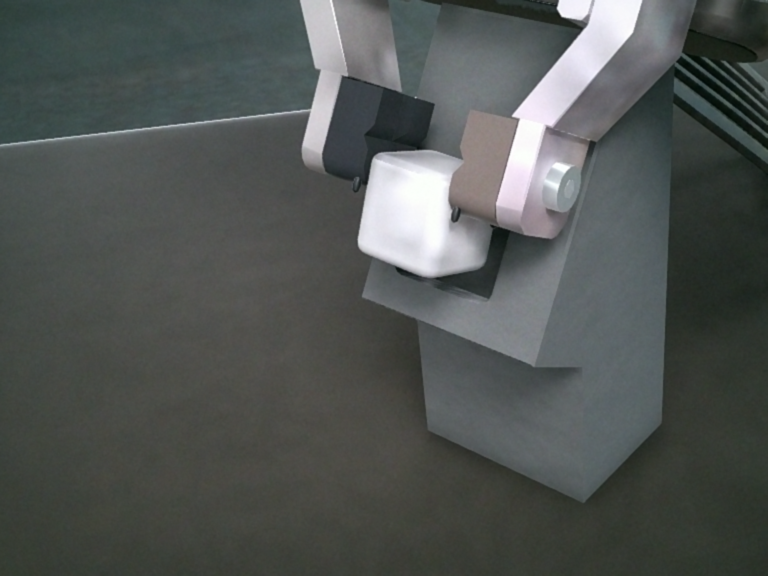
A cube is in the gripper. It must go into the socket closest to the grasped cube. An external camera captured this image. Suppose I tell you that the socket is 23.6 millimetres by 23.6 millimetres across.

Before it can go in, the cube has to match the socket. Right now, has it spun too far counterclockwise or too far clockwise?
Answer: clockwise
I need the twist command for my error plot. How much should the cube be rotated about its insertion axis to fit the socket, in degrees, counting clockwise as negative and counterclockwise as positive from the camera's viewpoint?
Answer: 2°
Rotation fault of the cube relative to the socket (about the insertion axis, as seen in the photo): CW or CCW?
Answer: CW
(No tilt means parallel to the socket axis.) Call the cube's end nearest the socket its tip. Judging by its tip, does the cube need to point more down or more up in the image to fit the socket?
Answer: down
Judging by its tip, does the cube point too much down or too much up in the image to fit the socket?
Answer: up
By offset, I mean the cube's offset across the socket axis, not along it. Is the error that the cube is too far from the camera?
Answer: No
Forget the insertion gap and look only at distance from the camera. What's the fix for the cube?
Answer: Move it away from the camera.
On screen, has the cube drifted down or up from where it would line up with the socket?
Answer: Up
